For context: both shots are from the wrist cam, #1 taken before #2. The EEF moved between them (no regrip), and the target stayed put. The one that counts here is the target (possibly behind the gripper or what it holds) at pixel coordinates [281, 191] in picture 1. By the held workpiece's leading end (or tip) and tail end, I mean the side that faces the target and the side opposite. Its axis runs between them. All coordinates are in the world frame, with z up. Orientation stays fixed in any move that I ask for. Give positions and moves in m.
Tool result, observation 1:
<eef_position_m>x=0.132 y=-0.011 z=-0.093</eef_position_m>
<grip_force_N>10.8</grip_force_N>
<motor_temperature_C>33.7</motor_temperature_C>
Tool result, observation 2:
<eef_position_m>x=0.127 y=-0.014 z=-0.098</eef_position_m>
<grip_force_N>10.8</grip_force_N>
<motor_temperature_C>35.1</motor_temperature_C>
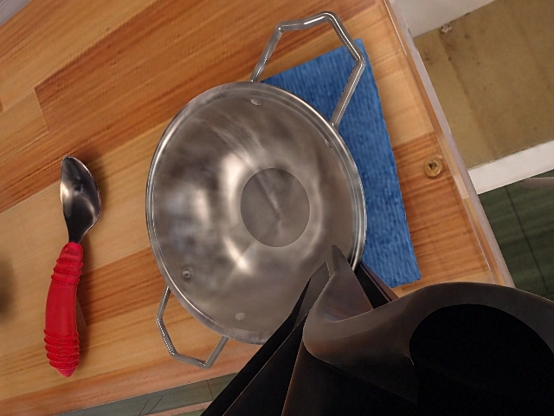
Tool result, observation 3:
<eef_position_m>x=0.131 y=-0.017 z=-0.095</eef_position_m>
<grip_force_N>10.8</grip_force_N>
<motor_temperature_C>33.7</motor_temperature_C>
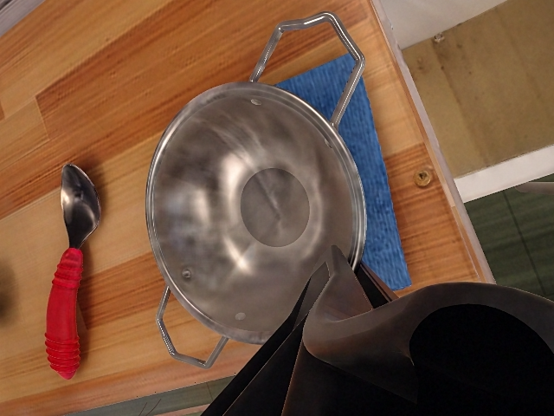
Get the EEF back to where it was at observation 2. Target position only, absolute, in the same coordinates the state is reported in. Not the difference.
x=0.127 y=-0.014 z=-0.098
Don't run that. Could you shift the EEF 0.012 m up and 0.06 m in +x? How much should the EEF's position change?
x=0.060 y=0.000 z=0.012
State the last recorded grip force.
10.8 N
